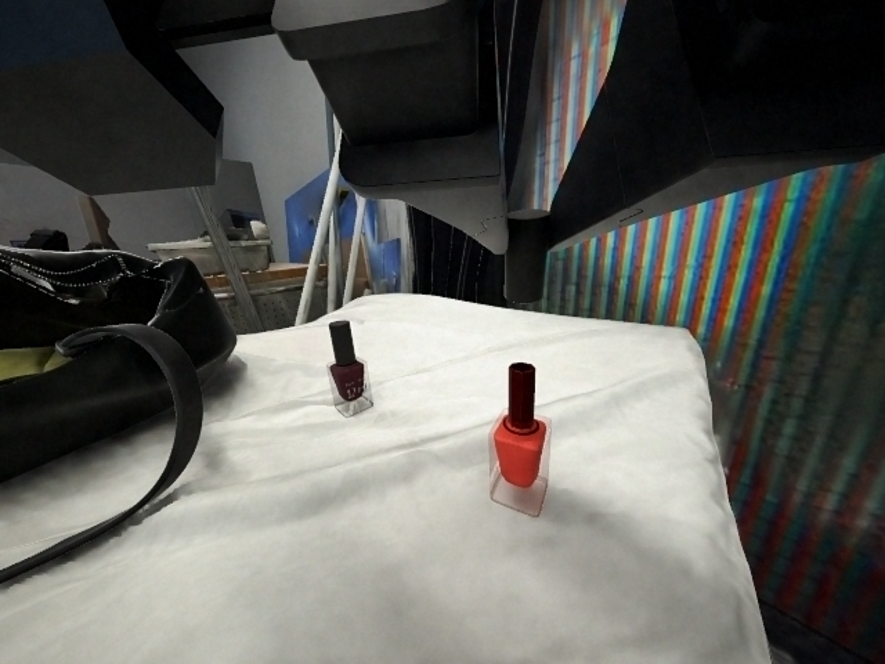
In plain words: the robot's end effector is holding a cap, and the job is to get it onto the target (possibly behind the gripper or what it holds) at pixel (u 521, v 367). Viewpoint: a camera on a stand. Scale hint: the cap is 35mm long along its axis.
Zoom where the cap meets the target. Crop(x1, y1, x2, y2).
crop(420, 180, 650, 410)
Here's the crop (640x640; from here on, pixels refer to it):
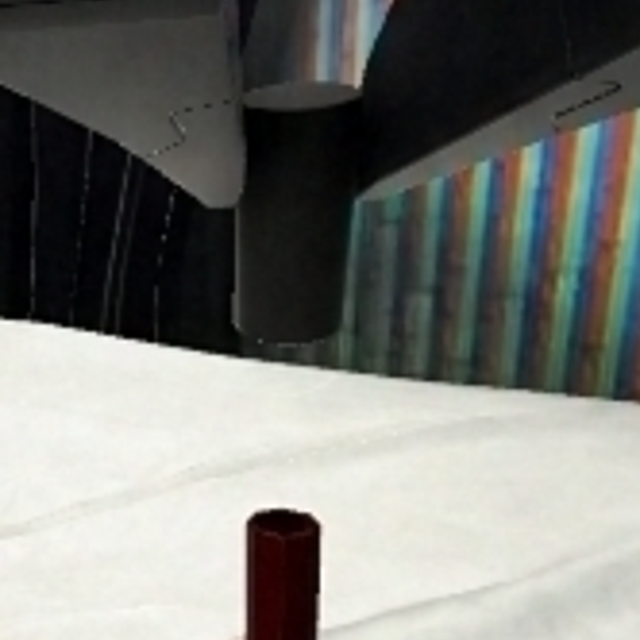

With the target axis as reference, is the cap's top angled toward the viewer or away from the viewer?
toward

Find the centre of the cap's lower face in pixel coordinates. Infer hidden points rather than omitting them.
(287, 321)

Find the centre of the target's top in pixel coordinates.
(282, 522)

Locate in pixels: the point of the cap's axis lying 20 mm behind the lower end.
(294, 199)

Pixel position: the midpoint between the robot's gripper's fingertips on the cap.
(280, 180)

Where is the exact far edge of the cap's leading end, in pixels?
(288, 299)

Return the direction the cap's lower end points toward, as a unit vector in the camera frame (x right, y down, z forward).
[0.11, 0.83, 0.54]

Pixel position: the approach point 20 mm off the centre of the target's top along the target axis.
(285, 412)

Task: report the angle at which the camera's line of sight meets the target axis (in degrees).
65

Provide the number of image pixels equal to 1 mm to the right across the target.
6.0

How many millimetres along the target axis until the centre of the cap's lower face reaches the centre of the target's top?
35.1 mm

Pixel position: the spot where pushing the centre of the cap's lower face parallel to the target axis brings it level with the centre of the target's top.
(283, 521)

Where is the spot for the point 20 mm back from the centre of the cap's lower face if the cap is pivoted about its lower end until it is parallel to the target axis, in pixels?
(290, 192)
